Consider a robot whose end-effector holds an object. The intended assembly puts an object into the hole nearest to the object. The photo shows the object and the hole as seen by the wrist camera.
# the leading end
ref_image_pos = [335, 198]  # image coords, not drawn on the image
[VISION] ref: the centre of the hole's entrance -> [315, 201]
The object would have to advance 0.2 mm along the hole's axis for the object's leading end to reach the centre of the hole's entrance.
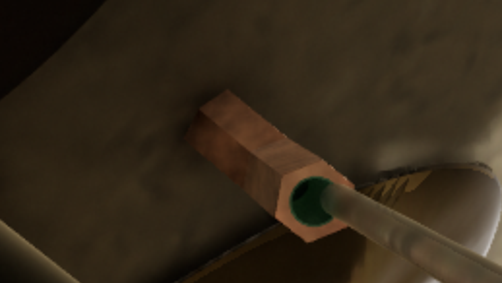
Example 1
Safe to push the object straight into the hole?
No. Move the object 0.37 cm left. Then guide it straight in.
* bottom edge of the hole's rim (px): [316, 224]
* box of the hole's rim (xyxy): [291, 178, 338, 224]
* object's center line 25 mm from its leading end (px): [370, 218]
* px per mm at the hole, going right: 5.3
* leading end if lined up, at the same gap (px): [315, 201]
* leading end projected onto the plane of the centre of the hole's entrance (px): [334, 198]
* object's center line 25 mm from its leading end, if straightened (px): [369, 222]
